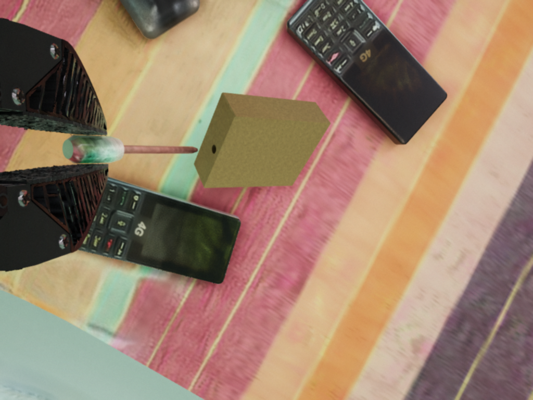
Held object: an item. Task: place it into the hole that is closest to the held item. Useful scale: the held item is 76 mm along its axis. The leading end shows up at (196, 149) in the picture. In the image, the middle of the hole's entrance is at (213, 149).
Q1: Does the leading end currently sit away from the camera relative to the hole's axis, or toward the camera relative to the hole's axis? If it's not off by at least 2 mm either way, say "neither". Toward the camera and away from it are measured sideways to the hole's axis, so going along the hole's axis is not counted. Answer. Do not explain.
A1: Away

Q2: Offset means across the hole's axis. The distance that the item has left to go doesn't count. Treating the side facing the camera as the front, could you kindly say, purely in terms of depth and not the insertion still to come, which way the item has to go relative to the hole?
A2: Toward the front

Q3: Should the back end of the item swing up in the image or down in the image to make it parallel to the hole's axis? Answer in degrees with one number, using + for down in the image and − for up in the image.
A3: -1

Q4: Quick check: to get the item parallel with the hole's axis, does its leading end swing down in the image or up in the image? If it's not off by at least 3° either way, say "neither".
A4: neither

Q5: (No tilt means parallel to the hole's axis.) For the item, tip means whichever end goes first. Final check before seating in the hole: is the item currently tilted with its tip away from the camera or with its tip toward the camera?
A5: It is tilted with its tip 22° away from the camera.

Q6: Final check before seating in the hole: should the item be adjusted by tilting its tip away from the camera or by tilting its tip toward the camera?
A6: It should be adjusted by tilting its tip 22° toward the camera.
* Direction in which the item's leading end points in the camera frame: [0.58, -0.09, 0.81]
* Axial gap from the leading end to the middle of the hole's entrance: 6.6 mm
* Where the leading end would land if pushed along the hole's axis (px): (207, 150)
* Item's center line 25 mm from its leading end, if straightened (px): (152, 148)
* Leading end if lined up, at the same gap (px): (202, 148)
